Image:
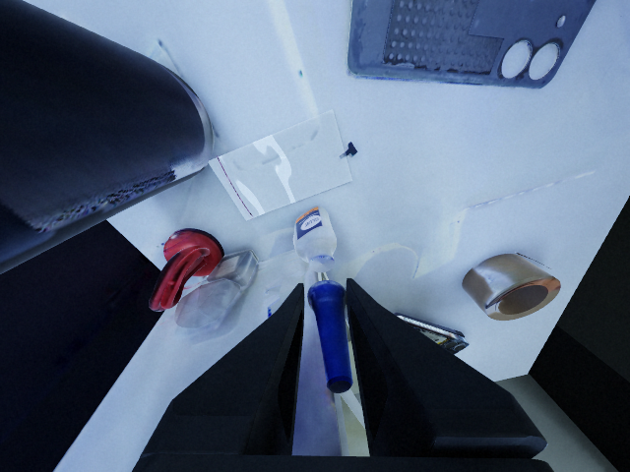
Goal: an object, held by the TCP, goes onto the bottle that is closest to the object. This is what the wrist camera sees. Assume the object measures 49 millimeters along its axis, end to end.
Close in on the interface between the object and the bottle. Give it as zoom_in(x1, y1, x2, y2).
zoom_in(180, 200, 410, 430)
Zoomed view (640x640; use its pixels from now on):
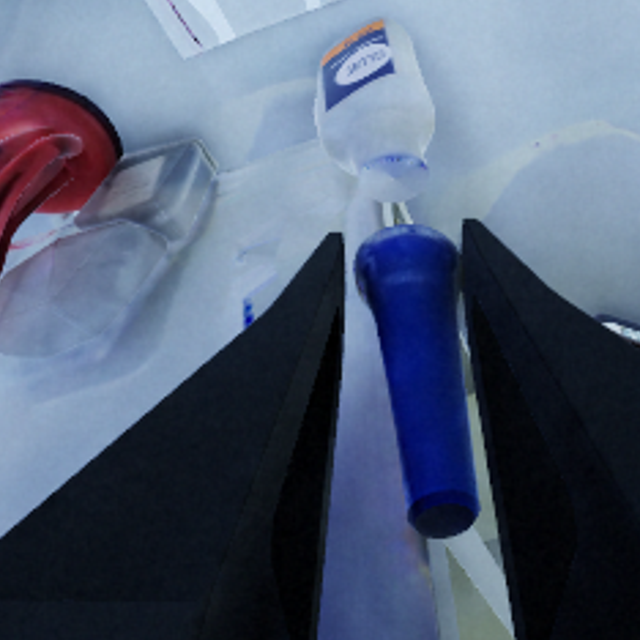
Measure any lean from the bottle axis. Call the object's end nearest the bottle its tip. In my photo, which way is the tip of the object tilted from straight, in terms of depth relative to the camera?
Away from the camera
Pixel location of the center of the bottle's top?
(394, 178)
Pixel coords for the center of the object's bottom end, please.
(406, 262)
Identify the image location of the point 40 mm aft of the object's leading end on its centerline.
(436, 455)
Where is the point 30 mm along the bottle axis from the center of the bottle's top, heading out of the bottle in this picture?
(410, 273)
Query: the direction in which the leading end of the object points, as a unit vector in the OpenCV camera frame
[-0.05, -0.42, 0.91]
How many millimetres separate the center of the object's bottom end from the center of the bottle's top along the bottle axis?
25.4 mm
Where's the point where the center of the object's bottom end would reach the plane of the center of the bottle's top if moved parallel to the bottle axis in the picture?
(393, 185)
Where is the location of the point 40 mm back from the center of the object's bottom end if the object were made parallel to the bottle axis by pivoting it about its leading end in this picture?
(441, 473)
